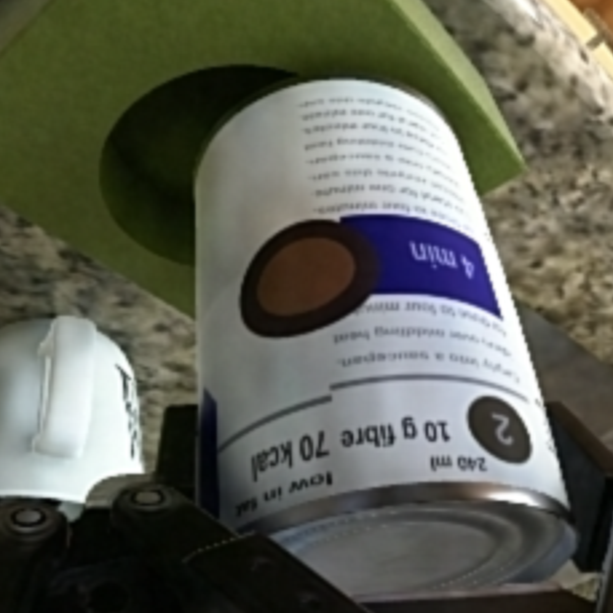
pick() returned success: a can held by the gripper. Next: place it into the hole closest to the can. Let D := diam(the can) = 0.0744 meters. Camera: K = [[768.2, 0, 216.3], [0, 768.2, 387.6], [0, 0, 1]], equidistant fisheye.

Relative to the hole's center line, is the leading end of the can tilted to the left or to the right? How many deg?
1° right
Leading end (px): [329, 183]
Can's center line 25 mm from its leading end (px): [341, 248]
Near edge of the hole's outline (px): [211, 67]
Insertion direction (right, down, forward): [-0.04, -0.84, 0.55]
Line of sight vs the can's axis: 42°
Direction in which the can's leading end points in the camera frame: [-0.02, -0.84, 0.55]
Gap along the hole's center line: 0.0035 m
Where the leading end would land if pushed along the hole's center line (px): [327, 174]
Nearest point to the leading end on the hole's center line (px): [237, 187]
